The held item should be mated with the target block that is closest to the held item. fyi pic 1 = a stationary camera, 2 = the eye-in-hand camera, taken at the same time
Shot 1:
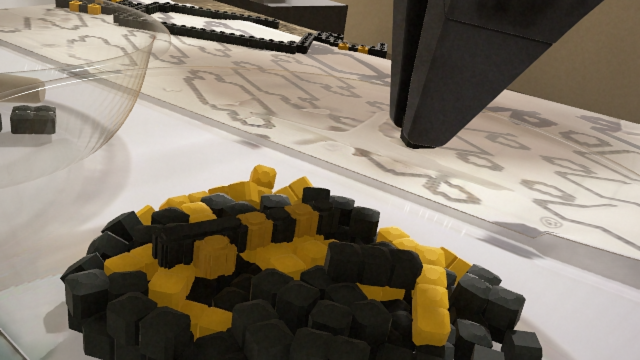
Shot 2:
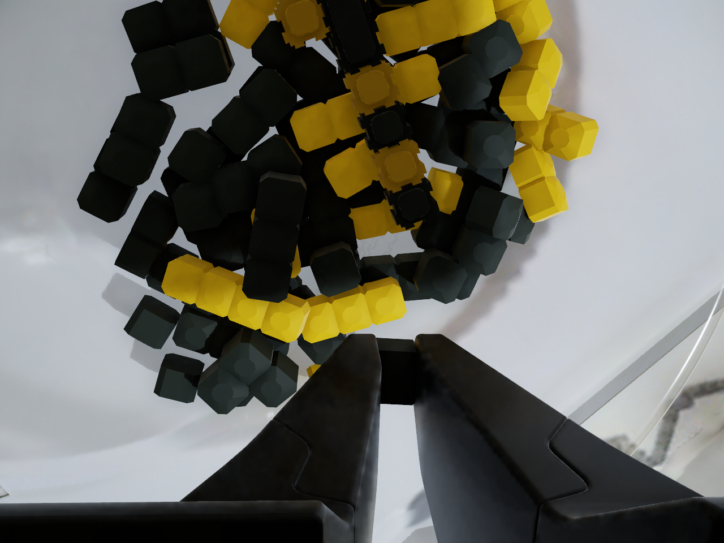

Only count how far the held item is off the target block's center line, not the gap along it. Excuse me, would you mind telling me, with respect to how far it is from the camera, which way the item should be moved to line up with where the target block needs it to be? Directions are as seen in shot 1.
Nearer the camera
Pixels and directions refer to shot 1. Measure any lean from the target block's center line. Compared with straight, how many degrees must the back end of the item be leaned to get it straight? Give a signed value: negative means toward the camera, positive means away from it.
+4°
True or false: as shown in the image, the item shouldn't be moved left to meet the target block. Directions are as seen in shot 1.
True
